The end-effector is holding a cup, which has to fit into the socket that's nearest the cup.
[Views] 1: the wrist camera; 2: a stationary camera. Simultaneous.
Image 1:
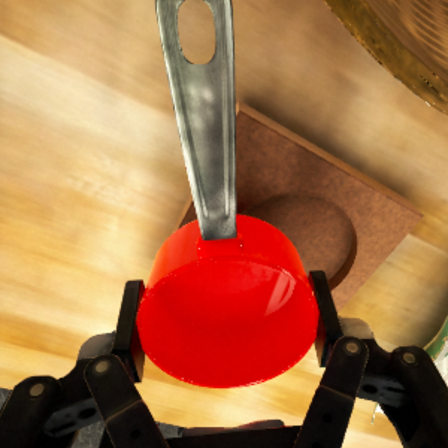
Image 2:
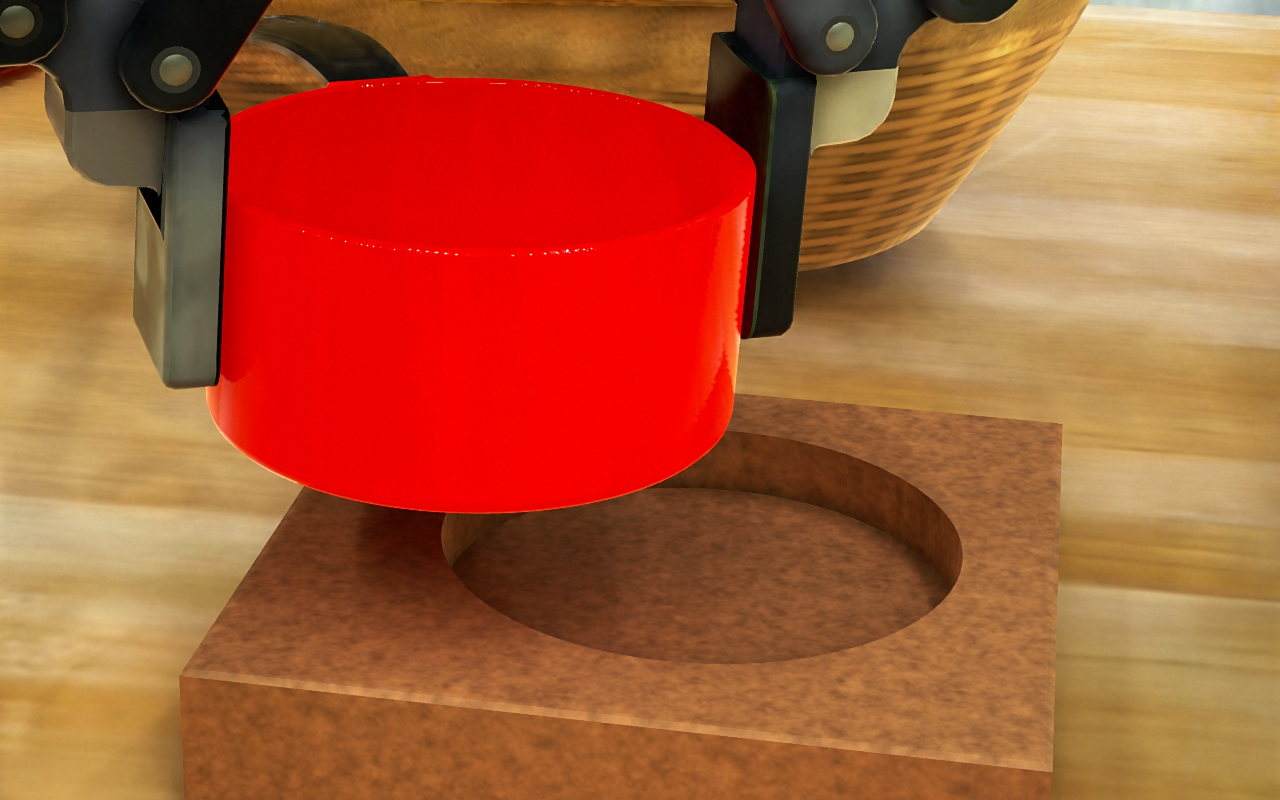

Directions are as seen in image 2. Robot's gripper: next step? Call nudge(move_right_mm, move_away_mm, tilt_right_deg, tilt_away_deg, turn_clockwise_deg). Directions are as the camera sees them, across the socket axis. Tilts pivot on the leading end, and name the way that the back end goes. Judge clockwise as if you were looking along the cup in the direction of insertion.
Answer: nudge(32.3, 8.0, -1, 0, 0)
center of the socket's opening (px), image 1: [290, 255]
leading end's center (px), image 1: [228, 278]
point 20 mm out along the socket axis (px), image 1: [295, 277]
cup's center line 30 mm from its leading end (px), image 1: [229, 322]
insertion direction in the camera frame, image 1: [-0.08, -0.56, 0.82]
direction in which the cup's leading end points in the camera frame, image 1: [-0.09, -0.56, 0.82]
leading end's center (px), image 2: [471, 405]
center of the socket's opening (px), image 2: [701, 535]
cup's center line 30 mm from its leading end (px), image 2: [475, 193]
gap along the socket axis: 22.7 mm
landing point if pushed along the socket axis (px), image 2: [470, 555]
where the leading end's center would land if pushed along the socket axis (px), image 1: [228, 252]
